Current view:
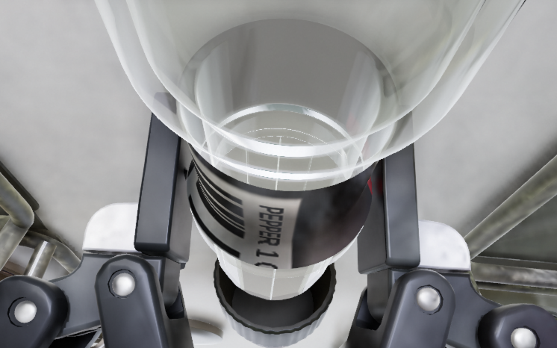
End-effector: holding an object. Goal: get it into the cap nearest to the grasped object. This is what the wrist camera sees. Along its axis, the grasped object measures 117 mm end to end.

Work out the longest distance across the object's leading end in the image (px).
107 px

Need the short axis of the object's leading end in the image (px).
99 px

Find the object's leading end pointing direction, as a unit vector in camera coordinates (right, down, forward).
[-0.01, 0.39, 0.92]

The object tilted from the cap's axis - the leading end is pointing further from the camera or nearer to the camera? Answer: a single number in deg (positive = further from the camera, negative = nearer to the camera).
5.7

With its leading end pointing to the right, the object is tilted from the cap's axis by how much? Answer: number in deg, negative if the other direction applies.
-1.3

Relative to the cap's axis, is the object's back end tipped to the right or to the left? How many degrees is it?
right, 1.3 deg

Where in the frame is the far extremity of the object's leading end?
(275, 199)

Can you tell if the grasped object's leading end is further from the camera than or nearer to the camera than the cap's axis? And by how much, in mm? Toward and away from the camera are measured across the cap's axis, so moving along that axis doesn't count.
further, 5.8 mm

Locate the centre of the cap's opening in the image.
(274, 271)

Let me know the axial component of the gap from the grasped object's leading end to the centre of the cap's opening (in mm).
7.4 mm

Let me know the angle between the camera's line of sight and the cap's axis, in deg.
23.4 deg

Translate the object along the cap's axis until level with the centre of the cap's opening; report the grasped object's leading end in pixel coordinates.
(272, 257)

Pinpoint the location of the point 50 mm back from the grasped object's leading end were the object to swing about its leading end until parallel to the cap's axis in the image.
(277, 142)

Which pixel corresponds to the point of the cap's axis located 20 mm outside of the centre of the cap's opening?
(276, 245)
